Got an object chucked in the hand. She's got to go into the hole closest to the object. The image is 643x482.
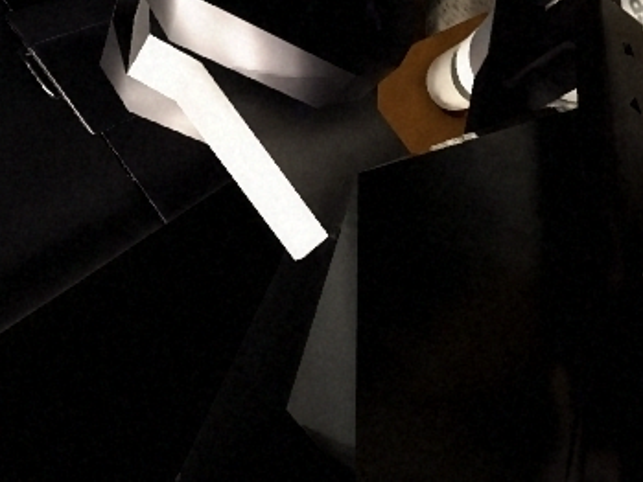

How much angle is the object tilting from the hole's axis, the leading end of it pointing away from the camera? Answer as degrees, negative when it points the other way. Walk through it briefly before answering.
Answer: If it were straight, the object would be seen about 28° from end-on
It's seen about 25° from end-on
Its back end leans 28 - 25 = 3° closer to the camera, so its leading end points farther from the camera
Answer: 3

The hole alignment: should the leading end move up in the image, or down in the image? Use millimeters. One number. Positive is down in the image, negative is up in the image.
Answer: 2.8

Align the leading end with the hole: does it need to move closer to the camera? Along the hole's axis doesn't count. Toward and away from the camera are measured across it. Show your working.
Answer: Leading end at (451, 81), hole at (460, 82)
Gap along the axis ≈ 2.2 mm
Pushed straight in, it lands at (450, 82)
Its miss has a component of 8.9 px closer to the camera
Scale that way ≈ 1.69 px/mm
Offset = 8.9 / 1.69 = 5.3 mm
Answer: No

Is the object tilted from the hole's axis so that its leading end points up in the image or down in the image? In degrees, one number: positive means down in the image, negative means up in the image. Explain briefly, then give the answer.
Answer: Leading end at (451, 81)
20 mm back along its center line: (468, 74)
If it were straight, that would be at (469, 72)
The difference has a component of 0.8 px down in the image
At about 1.97 px/mm, that's 0.8 / 1.97 = 0.4 mm
Its back end leans asin(0.4 / 20) = 1° that way, so its leading end points up in the image
Answer: -1

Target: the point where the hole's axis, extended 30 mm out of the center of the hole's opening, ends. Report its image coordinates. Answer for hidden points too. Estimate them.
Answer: (487, 69)
